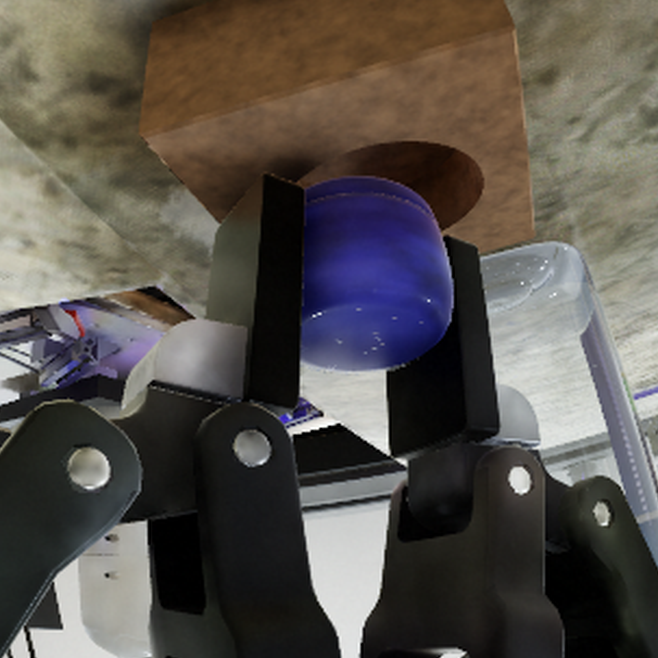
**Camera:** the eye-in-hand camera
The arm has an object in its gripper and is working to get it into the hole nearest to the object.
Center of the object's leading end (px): [352, 227]
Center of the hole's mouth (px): [386, 202]
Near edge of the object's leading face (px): [342, 172]
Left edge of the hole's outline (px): [287, 218]
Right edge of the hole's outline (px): [484, 184]
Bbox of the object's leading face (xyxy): [271, 171, 432, 273]
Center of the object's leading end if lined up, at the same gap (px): [390, 222]
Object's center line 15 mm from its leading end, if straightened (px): [364, 303]
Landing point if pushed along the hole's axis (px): [349, 207]
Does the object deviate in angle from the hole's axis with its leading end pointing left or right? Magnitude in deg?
Right, 3°
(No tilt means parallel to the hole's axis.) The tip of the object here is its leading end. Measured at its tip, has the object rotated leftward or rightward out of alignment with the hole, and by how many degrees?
Rightward, 3°
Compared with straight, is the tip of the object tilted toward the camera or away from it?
The tip is tilted 9° away from the camera.
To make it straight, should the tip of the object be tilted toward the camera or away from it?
The tip should be tilted 9° toward the camera.
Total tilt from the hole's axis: 10°
